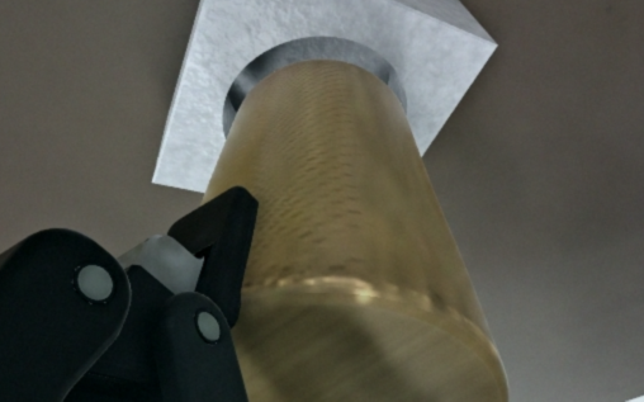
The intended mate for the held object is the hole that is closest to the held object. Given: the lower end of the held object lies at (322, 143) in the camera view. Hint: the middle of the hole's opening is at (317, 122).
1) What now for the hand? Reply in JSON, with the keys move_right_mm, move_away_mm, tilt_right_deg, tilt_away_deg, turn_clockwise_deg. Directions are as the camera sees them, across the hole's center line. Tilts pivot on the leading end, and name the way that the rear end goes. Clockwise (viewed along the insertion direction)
{"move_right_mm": -0.3, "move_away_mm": -4.7, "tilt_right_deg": 5, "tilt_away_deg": 12, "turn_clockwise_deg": 0}
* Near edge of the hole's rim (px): (301, 37)
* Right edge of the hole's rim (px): (407, 106)
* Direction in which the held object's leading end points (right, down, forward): [-0.07, -0.47, 0.88]
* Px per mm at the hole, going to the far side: 1.7
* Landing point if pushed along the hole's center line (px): (319, 129)
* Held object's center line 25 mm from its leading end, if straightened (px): (328, 180)
